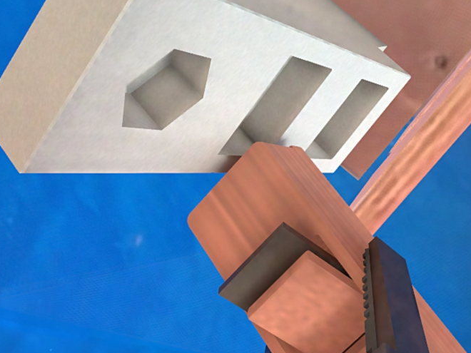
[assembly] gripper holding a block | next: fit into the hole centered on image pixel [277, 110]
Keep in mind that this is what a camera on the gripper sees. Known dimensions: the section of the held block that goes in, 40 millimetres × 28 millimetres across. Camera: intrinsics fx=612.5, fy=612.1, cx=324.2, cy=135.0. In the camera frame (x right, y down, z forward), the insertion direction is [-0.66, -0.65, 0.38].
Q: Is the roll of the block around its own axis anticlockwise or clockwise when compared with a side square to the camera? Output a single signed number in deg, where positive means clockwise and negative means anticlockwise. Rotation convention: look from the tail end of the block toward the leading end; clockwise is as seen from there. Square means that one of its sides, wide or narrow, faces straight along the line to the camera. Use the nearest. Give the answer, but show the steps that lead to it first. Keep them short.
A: Across its leading end, its midline runs from (209, 219) to (281, 142)
Square to the camera, that would run from (197, 215) to (290, 148)
So it's rolled about 26° anticlockwise
So: -26

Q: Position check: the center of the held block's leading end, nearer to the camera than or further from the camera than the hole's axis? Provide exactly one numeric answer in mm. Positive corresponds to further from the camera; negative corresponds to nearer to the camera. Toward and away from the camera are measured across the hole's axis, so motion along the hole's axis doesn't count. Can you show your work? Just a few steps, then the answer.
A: Leading end at (244, 181), hole at (277, 110)
Gap along the axis ≈ 4.1 mm
Pushed straight in, it lands at (237, 173)
Its miss has a component of 19.8 px further from the camera
Scale that way ≈ 1.28 px/mm
Offset = 19.8 / 1.28 = 15.5 mm
So: 15.5

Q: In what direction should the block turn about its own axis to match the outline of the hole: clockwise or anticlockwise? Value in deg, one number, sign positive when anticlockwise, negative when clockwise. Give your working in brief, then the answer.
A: Across its leading end, its midline runs from (209, 219) to (281, 142)
Matched to the hole, that would run from (211, 219) to (280, 141)
So it's rolled about 3° clockwise
So: 3

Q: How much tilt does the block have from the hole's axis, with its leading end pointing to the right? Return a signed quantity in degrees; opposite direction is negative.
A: 5

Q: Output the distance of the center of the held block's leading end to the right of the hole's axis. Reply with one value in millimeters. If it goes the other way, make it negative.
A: -24.8

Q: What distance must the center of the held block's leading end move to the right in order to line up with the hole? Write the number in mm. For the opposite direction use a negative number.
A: 24.8
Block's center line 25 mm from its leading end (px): (284, 235)
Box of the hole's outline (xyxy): [217, 55, 332, 156]
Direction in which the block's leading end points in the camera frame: [-0.59, -0.70, 0.40]
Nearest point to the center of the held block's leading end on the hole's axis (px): (284, 118)
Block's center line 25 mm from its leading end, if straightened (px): (289, 231)
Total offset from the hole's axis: 29.2 mm
